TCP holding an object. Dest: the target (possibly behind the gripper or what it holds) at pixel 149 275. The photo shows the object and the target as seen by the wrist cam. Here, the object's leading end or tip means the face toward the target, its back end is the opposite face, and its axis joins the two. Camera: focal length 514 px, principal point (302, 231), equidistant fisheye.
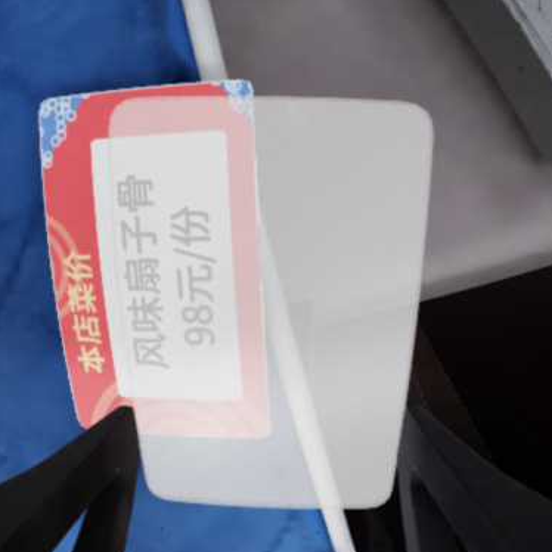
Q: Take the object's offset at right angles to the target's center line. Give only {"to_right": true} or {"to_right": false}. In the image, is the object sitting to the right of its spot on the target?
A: {"to_right": true}
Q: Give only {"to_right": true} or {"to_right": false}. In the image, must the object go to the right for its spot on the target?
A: {"to_right": false}
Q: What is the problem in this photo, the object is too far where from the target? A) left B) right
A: B
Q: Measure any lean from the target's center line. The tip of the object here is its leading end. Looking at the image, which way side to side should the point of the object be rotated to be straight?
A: Right
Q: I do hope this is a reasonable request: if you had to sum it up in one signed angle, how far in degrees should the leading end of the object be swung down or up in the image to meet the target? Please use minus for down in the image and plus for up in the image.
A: -6°
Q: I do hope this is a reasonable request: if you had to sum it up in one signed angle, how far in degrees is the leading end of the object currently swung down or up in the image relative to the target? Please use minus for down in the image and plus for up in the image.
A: +6°
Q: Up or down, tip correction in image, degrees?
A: Down 6°
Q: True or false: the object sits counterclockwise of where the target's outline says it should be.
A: False.
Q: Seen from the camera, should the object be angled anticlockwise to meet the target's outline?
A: Yes
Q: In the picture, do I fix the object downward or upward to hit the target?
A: Fix it upward in the picture.
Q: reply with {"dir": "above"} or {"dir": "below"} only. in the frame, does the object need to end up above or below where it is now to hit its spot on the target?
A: {"dir": "above"}
